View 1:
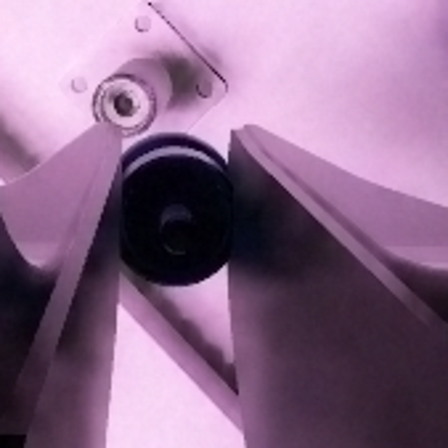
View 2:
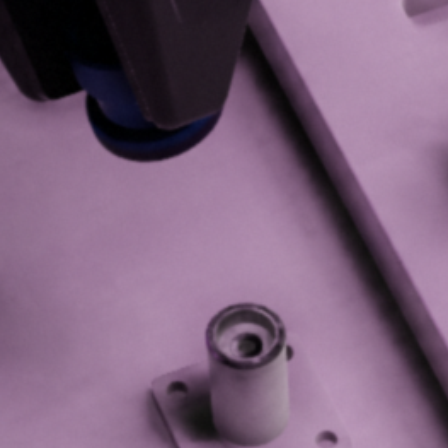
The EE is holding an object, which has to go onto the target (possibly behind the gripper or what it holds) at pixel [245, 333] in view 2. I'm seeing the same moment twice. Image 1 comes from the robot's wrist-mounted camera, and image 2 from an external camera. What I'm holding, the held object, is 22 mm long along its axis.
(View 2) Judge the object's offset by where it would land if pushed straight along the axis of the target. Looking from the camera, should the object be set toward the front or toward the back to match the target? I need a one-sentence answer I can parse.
It should be set toward the front.
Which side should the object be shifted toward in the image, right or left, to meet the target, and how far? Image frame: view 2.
Right, 6.9 mm
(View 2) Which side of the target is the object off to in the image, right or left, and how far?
Left, 6.9 mm
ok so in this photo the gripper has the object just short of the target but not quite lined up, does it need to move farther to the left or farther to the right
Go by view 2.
farther to the right
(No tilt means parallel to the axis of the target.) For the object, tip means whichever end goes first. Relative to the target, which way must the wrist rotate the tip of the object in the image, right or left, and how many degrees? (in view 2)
Left, 11 degrees
